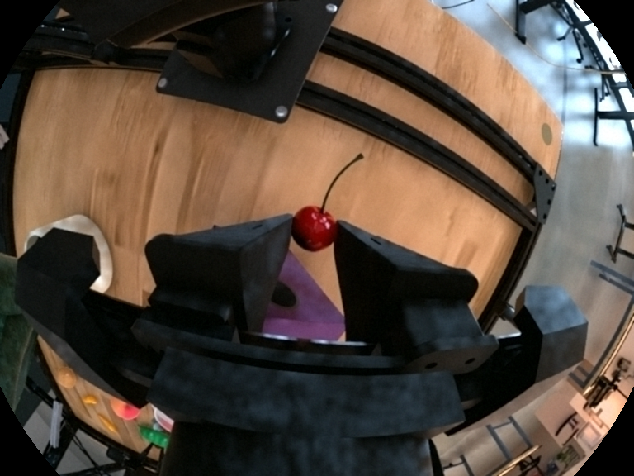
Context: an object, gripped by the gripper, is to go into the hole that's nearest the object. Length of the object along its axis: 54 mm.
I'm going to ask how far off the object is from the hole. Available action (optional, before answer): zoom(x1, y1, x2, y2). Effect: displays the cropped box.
zoom(180, 110, 430, 360)
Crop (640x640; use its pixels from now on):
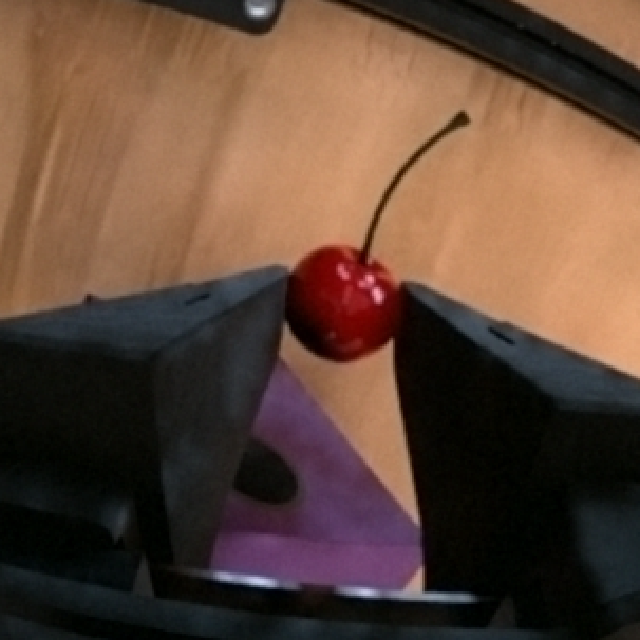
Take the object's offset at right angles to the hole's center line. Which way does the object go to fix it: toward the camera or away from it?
Away from the camera, 2.2 mm.
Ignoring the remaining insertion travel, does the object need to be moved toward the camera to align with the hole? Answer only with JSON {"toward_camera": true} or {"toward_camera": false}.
{"toward_camera": false}
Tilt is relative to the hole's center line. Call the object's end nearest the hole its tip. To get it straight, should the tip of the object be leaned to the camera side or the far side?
Lean it 9° to the camera side.
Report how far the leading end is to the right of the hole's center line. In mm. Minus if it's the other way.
0.0
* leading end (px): [318, 346]
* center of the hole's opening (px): [250, 464]
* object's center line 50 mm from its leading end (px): [443, 123]
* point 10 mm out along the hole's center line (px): [270, 429]
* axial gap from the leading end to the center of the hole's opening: 31.7 mm
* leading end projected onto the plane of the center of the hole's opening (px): [247, 468]
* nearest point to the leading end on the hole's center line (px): [319, 344]
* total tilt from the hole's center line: 9°
